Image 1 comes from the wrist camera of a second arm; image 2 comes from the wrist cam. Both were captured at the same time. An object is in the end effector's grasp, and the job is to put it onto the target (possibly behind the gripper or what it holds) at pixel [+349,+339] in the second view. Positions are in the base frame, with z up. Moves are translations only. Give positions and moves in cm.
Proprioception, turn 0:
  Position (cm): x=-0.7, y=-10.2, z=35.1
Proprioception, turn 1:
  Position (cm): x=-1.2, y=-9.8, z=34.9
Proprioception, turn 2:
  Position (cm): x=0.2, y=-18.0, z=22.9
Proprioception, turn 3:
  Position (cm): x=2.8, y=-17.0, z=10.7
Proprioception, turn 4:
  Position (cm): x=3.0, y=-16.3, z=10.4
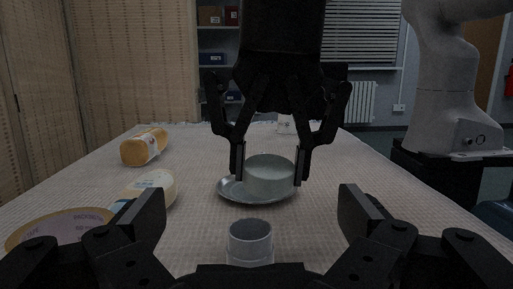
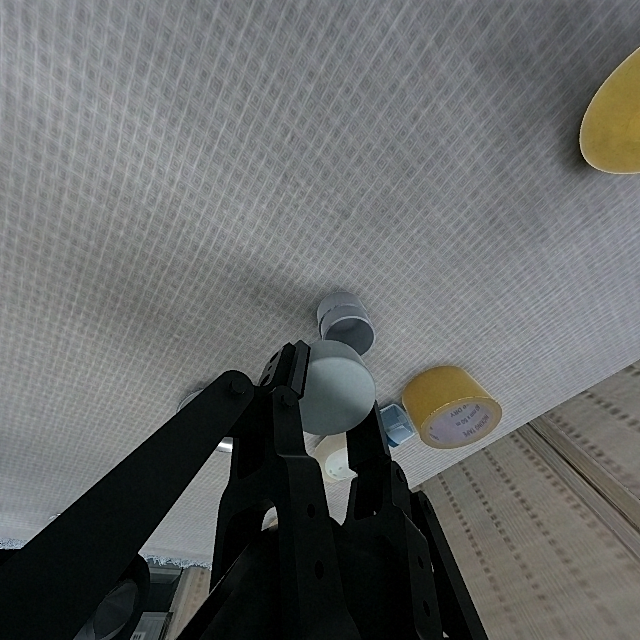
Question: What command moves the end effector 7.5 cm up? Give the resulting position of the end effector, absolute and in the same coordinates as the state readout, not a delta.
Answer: x=3.0, y=-16.3, z=17.9
